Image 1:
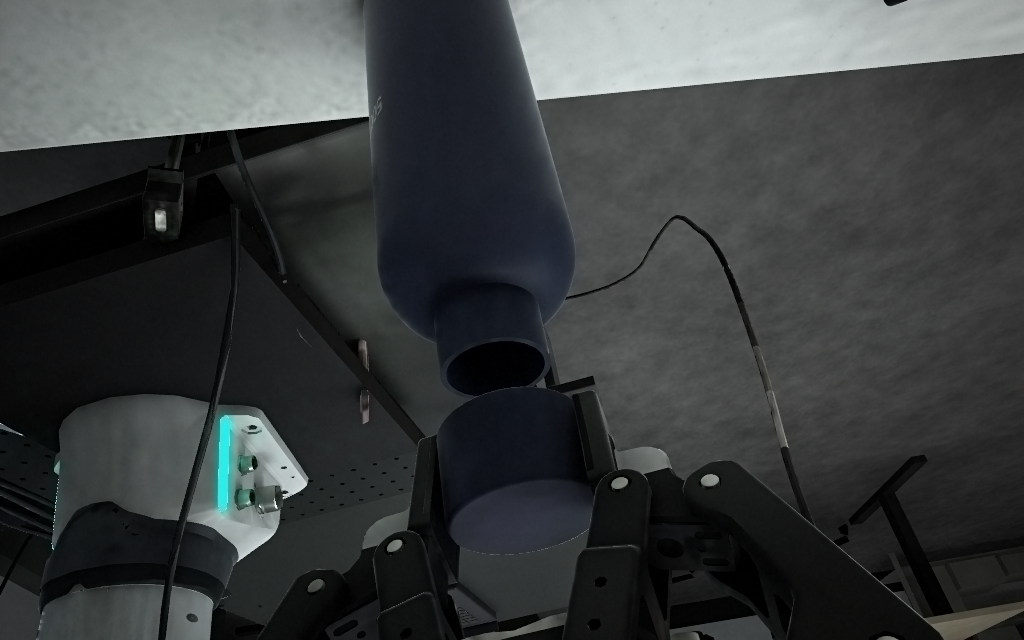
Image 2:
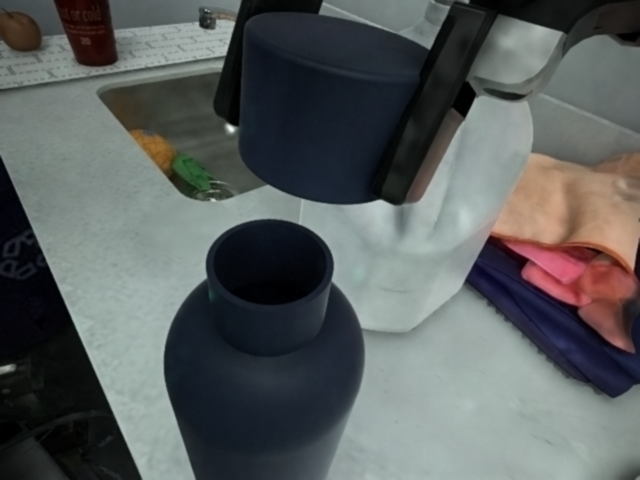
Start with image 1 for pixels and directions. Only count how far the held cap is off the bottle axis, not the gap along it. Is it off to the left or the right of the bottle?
right
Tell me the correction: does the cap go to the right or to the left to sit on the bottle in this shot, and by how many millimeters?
To the left, 1.4 millimeters
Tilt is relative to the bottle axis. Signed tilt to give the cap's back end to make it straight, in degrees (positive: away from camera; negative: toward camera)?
+5°
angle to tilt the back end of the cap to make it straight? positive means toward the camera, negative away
-5°
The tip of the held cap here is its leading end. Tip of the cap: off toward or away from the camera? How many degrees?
Away, 5°
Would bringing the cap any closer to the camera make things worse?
Yes
